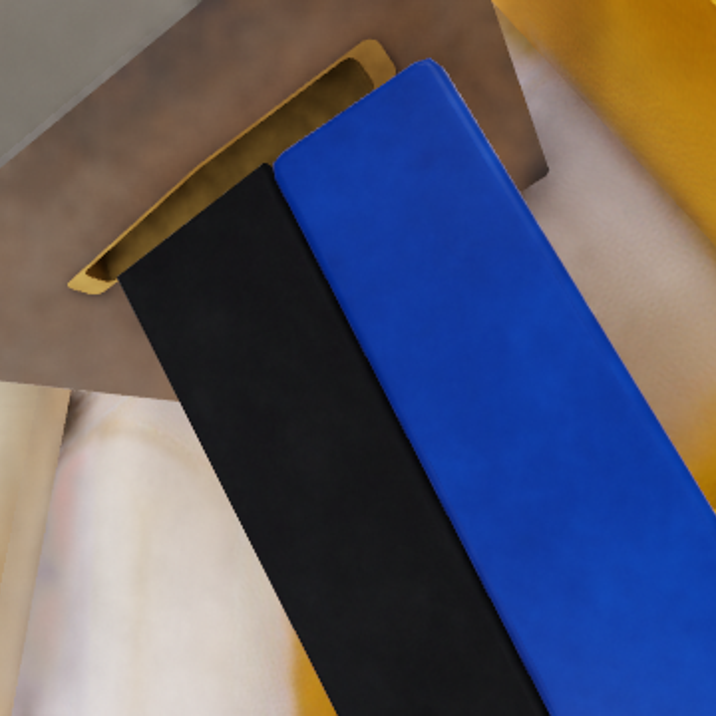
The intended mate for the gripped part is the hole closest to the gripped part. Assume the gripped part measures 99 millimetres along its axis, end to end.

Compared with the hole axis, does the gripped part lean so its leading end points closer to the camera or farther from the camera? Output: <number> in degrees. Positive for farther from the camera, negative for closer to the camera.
-9
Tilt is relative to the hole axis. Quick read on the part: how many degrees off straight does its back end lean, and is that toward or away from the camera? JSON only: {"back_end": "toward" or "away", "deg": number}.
{"back_end": "away", "deg": 9}
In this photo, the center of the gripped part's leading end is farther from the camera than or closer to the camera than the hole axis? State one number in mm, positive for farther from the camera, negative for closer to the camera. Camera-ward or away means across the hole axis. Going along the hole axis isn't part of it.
-9
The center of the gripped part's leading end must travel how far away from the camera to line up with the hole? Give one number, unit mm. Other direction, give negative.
+9
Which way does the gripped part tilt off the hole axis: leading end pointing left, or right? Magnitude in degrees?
3 degrees left
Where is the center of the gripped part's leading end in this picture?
(264, 173)
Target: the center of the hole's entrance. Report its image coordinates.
(219, 180)
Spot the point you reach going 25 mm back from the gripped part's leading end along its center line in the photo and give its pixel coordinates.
(360, 355)
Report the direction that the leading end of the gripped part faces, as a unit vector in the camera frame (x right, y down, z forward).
[-0.48, -0.87, 0.13]
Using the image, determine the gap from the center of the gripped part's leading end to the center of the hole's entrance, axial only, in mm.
9
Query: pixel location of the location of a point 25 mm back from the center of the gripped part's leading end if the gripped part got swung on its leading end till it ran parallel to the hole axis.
(345, 351)
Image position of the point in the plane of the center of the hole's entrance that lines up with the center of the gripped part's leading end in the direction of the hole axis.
(238, 117)
